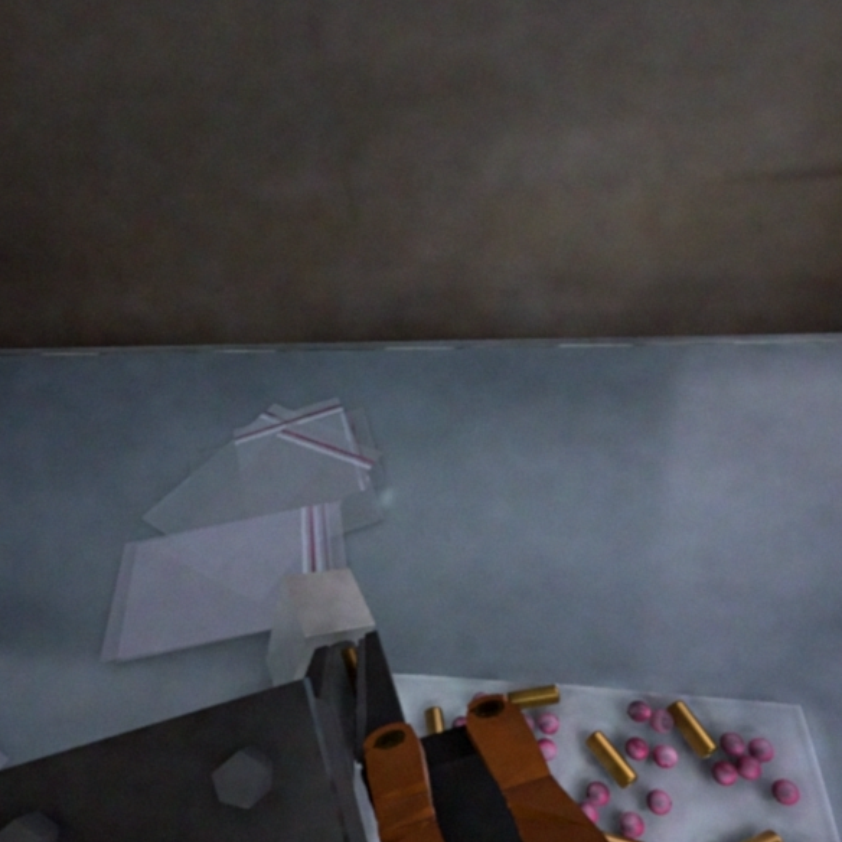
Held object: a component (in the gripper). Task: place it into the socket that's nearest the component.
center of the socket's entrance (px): (339, 651)
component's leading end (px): (346, 652)
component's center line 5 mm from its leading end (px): (351, 665)
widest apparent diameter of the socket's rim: 37 px
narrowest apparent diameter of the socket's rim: 18 px
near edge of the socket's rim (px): (335, 642)
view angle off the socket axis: 60°
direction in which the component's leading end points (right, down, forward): [-0.40, -0.71, 0.58]
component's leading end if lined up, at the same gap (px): (344, 665)
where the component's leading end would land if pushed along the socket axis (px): (340, 638)
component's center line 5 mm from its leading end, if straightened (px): (351, 664)
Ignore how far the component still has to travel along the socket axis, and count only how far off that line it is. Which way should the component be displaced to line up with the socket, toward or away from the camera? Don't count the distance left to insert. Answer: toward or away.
away
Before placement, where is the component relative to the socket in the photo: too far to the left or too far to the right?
It's too far to the right.
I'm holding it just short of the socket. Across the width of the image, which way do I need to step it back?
To the left.
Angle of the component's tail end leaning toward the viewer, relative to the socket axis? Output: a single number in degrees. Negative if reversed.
-1
